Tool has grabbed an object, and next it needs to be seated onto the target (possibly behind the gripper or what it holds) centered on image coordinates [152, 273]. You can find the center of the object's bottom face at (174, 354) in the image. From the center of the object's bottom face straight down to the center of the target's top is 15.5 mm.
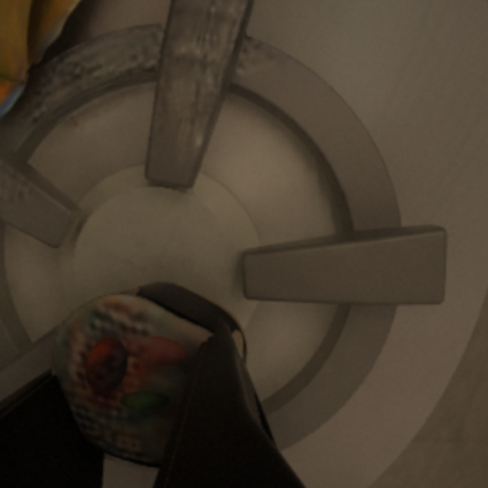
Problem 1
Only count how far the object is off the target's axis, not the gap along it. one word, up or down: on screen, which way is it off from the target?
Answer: down
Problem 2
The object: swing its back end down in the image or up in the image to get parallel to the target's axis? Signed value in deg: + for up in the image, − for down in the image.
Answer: 0
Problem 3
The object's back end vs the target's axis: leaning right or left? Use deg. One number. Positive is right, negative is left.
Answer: -1
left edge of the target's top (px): (72, 270)
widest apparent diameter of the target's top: 171 px
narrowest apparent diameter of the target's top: 162 px
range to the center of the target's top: 10.4 cm
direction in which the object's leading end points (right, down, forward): [0.16, -0.19, 0.97]
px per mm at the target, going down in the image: 3.9
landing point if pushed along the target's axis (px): (184, 330)
